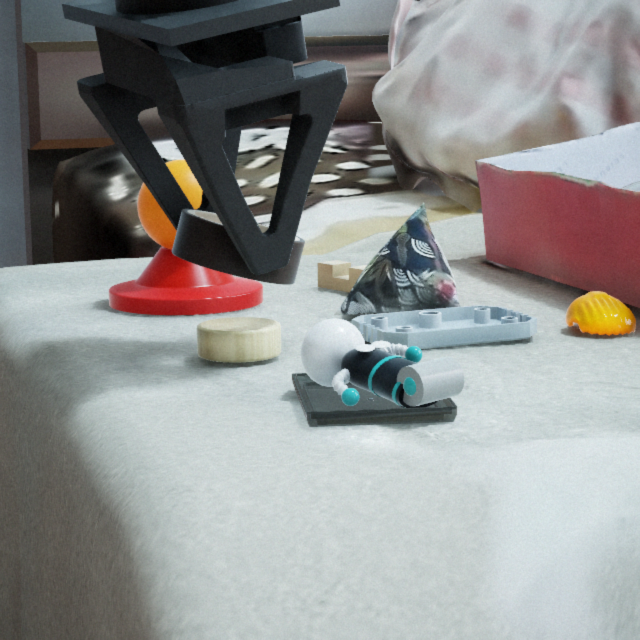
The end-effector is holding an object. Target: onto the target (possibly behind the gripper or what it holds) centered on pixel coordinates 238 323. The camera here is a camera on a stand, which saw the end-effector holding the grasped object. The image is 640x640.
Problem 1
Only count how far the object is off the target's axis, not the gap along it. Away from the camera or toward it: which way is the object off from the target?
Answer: away

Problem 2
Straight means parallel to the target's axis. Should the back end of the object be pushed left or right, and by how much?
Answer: Left, 16°

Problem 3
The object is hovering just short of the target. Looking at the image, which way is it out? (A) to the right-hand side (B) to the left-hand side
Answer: B

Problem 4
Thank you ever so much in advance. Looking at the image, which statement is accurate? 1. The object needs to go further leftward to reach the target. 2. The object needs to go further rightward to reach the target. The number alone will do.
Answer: 2
